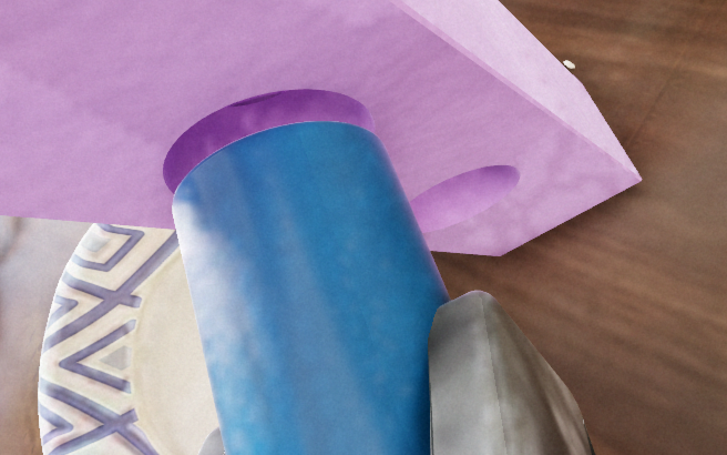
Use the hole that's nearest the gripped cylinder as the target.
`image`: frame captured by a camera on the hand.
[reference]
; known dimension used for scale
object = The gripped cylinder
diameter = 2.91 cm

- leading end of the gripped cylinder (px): (284, 182)
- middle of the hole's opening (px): (275, 158)
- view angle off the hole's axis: 60°
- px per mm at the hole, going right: 6.8
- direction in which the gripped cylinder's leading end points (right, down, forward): [-0.35, -0.85, 0.39]
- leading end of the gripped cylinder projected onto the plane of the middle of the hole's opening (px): (271, 141)
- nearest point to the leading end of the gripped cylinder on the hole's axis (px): (287, 197)
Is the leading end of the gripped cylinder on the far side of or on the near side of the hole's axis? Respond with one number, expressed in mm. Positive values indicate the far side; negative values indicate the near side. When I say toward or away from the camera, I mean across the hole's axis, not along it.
-4.7
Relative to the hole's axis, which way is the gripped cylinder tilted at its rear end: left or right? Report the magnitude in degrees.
right, 1°
